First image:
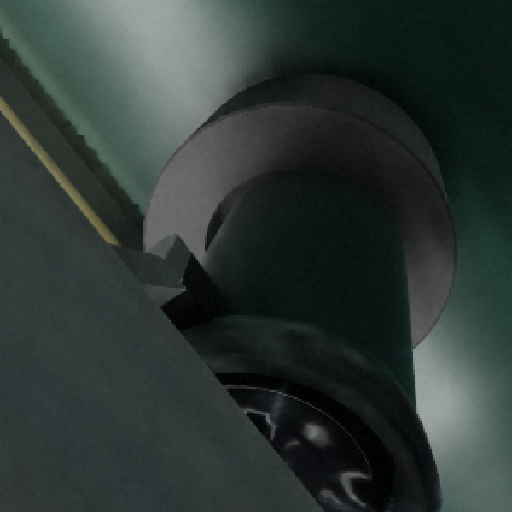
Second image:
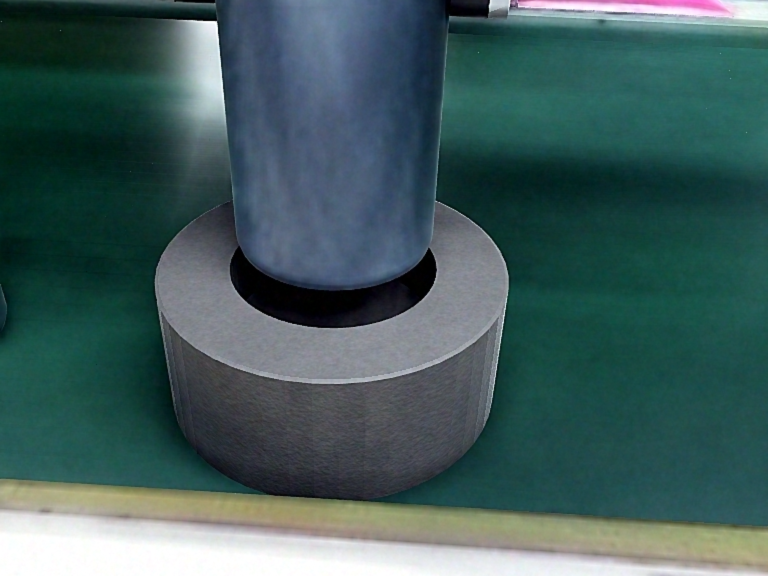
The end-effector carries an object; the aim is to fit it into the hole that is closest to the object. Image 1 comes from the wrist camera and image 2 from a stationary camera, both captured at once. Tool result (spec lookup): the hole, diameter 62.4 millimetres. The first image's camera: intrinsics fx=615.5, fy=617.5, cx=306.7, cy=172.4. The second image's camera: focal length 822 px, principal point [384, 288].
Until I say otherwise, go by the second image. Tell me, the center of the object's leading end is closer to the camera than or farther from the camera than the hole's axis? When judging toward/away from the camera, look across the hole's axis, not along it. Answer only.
Farther
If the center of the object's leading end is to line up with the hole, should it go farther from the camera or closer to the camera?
Closer
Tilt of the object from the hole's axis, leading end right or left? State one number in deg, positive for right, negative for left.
0.1
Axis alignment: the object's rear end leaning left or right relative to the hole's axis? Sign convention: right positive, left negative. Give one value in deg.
-0.1
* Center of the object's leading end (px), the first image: [312, 252]
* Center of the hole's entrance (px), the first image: [296, 257]
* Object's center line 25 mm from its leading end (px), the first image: [303, 292]
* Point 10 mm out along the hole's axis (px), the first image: [291, 272]
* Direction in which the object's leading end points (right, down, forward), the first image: [0.12, -0.34, 0.93]
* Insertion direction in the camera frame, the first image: [0.11, -0.34, 0.93]
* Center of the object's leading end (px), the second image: [335, 238]
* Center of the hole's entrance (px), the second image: [333, 264]
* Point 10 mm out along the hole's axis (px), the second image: [333, 236]
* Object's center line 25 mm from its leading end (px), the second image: [334, 165]
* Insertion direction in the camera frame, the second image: [-0.03, 0.81, 0.58]
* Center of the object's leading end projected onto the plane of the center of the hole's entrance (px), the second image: [335, 250]
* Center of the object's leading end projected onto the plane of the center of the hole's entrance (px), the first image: [314, 246]
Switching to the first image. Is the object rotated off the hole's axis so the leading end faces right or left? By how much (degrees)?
0.2° right
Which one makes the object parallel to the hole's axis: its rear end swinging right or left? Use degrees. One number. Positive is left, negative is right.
-0.2
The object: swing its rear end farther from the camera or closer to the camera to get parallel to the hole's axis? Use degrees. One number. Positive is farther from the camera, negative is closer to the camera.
-0.1
